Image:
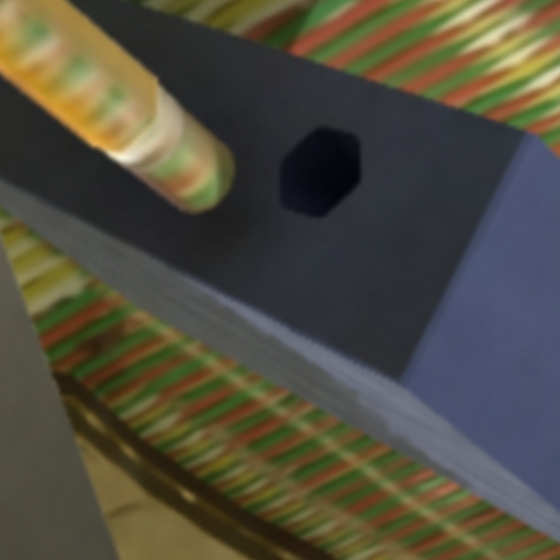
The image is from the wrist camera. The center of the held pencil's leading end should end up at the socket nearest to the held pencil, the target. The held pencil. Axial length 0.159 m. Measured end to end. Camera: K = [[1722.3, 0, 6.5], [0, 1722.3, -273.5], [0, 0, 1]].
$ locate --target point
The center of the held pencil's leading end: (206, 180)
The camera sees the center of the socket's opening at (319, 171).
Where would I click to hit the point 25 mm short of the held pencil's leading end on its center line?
(48, 49)
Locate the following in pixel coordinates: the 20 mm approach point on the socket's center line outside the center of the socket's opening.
(188, 55)
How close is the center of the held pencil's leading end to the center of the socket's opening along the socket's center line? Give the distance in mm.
3.5 mm
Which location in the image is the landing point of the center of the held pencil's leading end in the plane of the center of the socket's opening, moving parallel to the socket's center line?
(228, 198)
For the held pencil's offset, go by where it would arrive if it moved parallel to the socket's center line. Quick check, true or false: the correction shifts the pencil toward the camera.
True
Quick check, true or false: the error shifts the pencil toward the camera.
False
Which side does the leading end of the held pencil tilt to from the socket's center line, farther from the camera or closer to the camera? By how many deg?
Farther, 5.8°
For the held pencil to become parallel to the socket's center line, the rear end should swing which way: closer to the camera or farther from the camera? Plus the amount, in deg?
Farther, 5.8°
